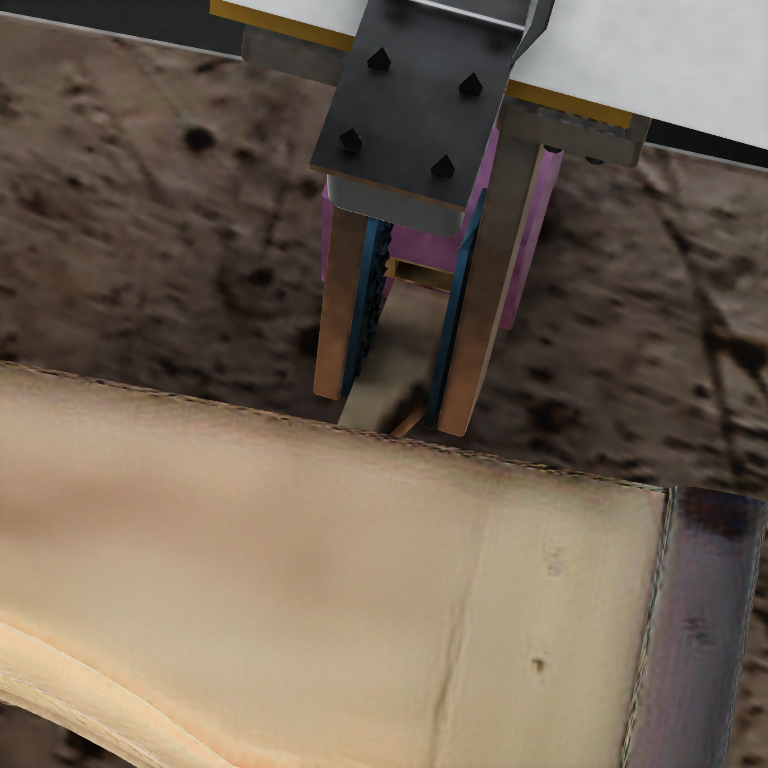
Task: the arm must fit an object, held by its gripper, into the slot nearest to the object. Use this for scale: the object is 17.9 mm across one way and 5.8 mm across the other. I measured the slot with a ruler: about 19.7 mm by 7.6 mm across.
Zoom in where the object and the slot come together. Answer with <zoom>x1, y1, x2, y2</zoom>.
<zoom>310, 190, 630, 510</zoom>
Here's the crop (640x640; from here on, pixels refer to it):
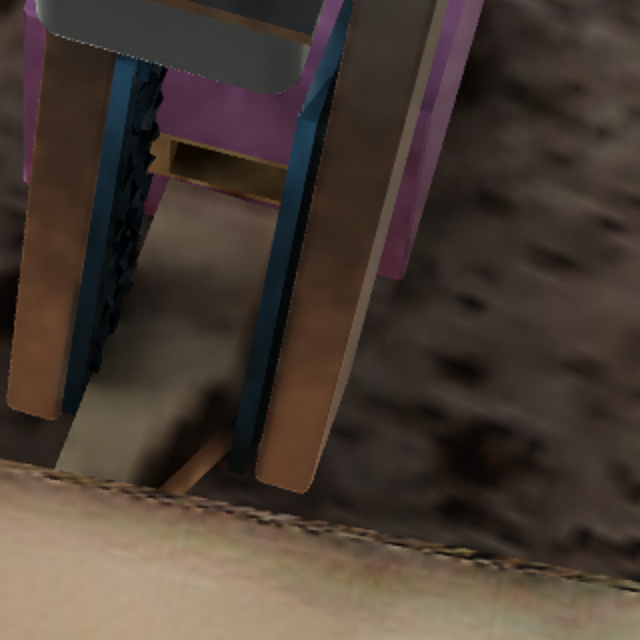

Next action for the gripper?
Tilt the object's back end 3° right and 17° away from the camera, pivoting on its leading end. Shift the object 0.7 mm towards the camera. Then slide it straight in.

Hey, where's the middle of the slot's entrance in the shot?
(252, 177)

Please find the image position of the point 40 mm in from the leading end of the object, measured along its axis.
(146, 461)

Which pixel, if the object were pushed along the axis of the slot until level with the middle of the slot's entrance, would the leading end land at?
(252, 181)
